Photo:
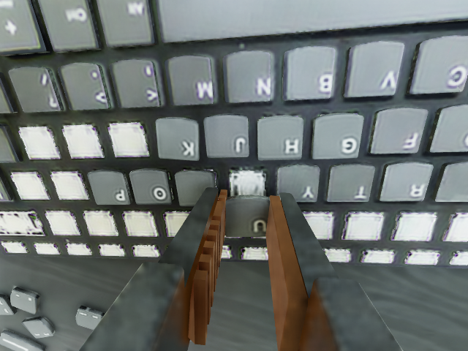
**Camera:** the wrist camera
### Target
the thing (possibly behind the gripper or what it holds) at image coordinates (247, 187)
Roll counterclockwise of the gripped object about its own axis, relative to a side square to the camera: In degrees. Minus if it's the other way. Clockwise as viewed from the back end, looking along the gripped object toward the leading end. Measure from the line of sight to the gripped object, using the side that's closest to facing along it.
4

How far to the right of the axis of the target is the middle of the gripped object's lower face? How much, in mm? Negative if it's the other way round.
0.4

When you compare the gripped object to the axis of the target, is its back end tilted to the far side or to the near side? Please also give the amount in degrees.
Far side, 3 deg

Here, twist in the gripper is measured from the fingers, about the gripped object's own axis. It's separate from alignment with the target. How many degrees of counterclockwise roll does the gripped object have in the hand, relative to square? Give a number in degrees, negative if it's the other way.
7

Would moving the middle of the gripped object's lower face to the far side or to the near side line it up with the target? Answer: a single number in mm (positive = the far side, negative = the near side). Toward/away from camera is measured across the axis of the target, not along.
-2.9

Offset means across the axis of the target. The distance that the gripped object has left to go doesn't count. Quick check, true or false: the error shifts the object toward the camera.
False
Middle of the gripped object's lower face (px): (246, 214)
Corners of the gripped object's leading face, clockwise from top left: (221, 195), (270, 194), (270, 233), (225, 233)
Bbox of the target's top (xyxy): [229, 171, 266, 202]
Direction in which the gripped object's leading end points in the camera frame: [0.07, -0.43, 0.90]
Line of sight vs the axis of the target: 25 deg
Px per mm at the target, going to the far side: 2.3

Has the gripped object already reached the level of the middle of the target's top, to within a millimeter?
No
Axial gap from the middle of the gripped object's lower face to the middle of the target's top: 15.0 mm
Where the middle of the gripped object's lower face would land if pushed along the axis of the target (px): (248, 194)
